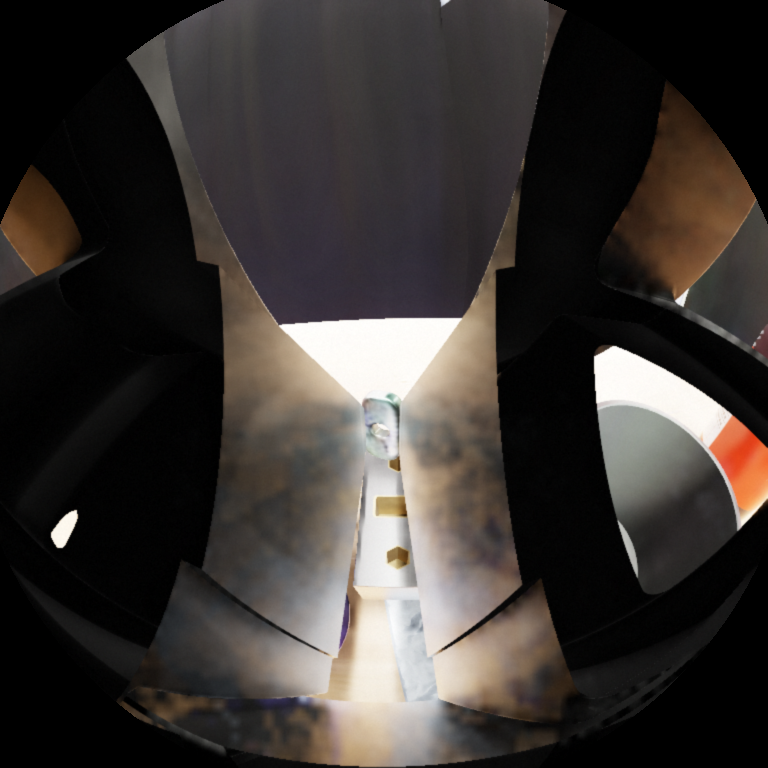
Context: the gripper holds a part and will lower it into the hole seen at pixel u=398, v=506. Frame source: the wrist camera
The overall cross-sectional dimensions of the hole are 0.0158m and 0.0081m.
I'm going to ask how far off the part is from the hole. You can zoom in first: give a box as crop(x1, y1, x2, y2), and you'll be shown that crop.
crop(310, 380, 510, 580)
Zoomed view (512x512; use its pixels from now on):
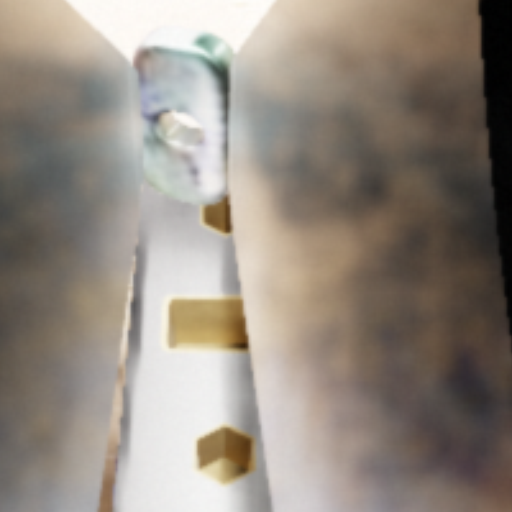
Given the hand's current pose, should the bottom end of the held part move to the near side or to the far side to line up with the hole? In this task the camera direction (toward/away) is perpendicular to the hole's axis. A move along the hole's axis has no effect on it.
near side
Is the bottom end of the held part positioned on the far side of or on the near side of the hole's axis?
far side
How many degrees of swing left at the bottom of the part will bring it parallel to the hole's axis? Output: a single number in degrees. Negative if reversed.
-1
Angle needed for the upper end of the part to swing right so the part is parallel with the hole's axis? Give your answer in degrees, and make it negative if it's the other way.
-1
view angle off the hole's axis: 27°
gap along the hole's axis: 11.0 mm
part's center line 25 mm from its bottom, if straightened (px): (179, 59)
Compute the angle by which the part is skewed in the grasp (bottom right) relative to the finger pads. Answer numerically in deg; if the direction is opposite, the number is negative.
0
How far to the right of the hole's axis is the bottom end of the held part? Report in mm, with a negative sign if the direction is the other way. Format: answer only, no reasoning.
-4.4
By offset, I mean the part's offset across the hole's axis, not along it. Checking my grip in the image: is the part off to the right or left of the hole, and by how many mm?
Left, 4.4 mm
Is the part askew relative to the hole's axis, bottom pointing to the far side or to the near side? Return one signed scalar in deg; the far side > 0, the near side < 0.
-8
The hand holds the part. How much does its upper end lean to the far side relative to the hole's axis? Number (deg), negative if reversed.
8
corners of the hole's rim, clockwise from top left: (169, 297), (281, 297), (284, 348), (166, 348)
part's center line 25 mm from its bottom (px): (184, 40)
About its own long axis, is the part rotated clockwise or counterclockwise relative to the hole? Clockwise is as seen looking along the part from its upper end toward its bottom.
clockwise
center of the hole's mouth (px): (225, 323)
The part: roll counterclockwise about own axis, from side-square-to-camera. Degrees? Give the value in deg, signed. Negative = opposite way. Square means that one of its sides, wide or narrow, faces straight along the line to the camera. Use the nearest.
-22
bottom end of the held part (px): (188, 191)
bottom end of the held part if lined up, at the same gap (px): (225, 285)
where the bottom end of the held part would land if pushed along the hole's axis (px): (191, 235)
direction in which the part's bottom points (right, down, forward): [0.02, 0.86, 0.51]
